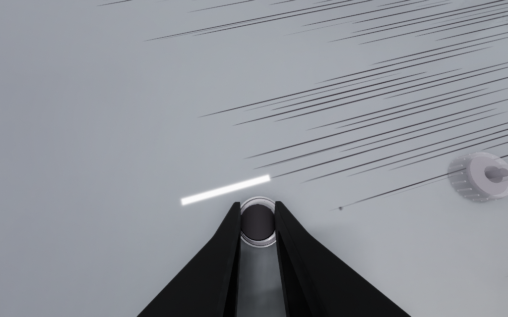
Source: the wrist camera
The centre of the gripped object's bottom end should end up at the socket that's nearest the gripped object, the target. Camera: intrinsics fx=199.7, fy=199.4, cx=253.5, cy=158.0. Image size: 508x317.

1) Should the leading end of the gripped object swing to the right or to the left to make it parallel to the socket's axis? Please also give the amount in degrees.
Unclear from this view: probably between 6.0 degrees left and 36.0 degrees right. A closer look or another angle would help.
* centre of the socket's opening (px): (260, 221)
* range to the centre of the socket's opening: 12.0 cm
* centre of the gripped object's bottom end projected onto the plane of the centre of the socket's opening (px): (257, 222)
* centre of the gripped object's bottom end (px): (257, 222)

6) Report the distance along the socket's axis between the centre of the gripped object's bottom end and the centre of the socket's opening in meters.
Unclear from nearly end-on: roughly 0.0000 to 0.0090 m. A look from the side would help.

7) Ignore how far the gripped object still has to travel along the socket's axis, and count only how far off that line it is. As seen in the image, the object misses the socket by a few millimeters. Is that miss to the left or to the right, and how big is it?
To the left, 1.7 mm

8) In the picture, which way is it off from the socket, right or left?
left

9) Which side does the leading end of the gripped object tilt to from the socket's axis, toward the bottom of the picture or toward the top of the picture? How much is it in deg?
Unclear from this view: probably between 14.0 degrees down and 54.0 degrees down. A closer look or another angle would help.

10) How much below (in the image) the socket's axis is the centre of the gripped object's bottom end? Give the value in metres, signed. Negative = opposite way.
0.0007
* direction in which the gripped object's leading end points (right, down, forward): [-0.01, 0.56, 0.83]
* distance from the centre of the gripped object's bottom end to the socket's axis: 0.0019 m
